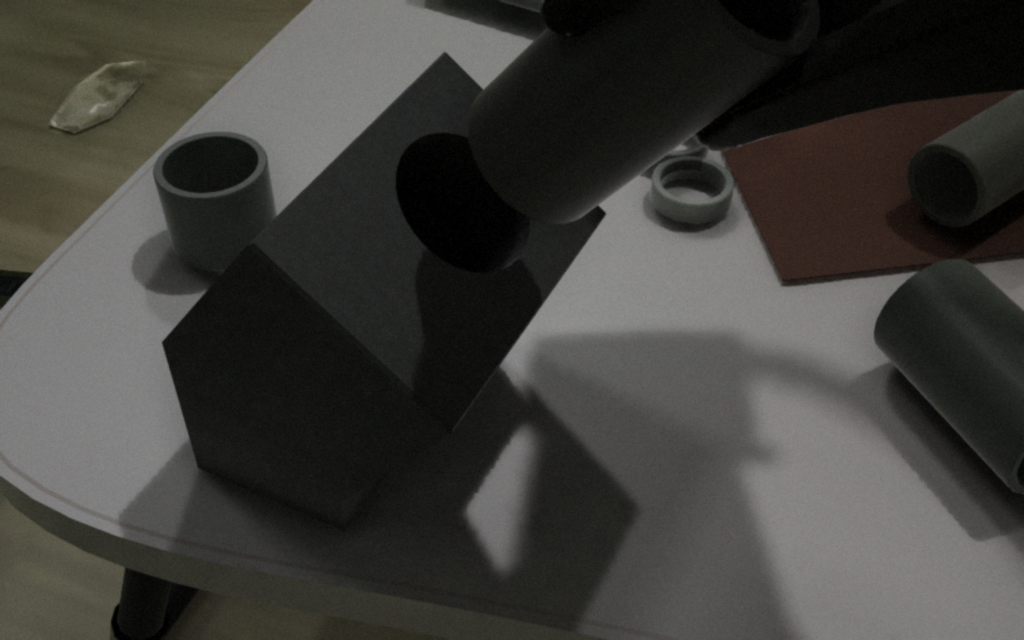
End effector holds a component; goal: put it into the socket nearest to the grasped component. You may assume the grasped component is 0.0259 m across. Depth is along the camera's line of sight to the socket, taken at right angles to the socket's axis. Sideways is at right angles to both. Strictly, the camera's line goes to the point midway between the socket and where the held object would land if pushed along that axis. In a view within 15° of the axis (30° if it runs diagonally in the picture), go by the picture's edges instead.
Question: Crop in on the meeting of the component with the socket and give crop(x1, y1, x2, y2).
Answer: crop(250, 0, 810, 560)
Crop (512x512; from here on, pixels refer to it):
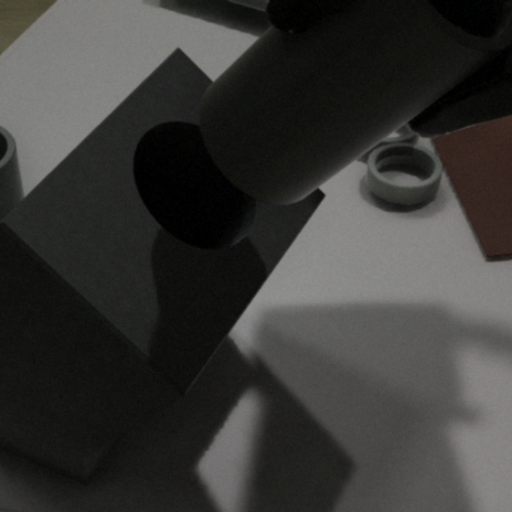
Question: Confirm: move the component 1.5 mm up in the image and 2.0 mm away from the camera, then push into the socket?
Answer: Yes. It's already straight, so go ahead.
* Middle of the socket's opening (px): x=196, y=184
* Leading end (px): x=259, y=139
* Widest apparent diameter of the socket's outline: 143 px
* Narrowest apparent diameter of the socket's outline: 103 px
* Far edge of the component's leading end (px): x=295, y=108
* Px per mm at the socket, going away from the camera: 3.7
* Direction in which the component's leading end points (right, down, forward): [-0.55, 0.37, 0.75]
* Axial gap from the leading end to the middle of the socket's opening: 22.1 mm
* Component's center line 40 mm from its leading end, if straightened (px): x=408, y=10
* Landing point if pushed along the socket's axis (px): x=196, y=195
